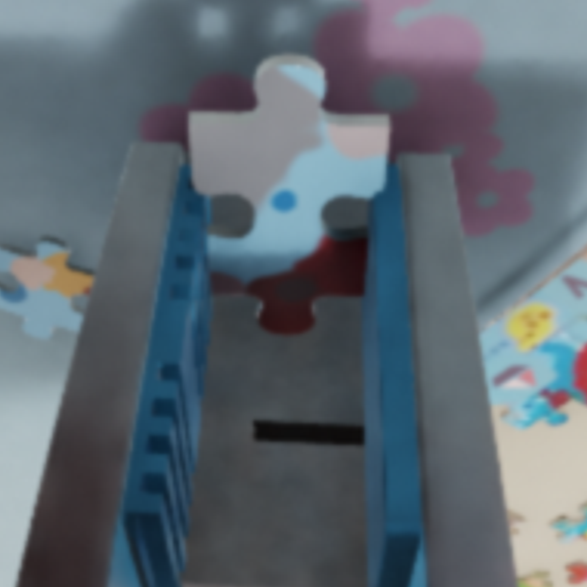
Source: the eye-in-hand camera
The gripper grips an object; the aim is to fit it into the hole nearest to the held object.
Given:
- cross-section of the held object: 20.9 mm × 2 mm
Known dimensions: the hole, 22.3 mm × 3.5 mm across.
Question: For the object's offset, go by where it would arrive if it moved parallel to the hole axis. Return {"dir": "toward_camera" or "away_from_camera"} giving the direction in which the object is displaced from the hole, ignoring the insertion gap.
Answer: {"dir": "away_from_camera"}

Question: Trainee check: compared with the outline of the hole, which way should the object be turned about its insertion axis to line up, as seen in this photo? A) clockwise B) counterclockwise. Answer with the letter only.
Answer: A

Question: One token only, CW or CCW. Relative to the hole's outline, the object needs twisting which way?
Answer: CW

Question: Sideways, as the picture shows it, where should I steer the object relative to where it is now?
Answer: Further right

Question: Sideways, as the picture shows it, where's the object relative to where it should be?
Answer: Too far left

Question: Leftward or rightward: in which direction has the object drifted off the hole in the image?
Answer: Leftward
